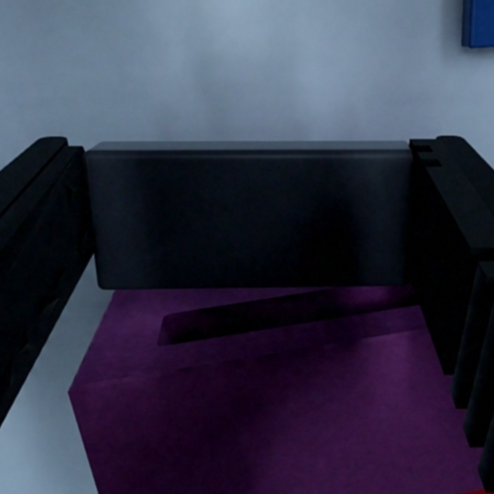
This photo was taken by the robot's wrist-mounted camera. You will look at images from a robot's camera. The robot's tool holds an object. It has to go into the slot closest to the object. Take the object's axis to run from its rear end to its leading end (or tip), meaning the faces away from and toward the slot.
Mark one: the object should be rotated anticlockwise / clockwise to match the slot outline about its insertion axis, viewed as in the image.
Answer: anticlockwise
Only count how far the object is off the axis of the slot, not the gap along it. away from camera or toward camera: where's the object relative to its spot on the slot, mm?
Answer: toward camera, 1.8 mm
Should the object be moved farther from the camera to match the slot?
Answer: Yes
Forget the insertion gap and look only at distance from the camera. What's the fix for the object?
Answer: Move it away from the camera.
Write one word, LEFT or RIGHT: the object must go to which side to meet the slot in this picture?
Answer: RIGHT
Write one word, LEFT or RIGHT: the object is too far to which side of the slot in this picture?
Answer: LEFT
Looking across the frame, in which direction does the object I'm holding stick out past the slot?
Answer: To the left.
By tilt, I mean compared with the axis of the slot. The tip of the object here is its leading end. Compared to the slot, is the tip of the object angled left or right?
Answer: Left.
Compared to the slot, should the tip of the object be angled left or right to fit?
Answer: Right.
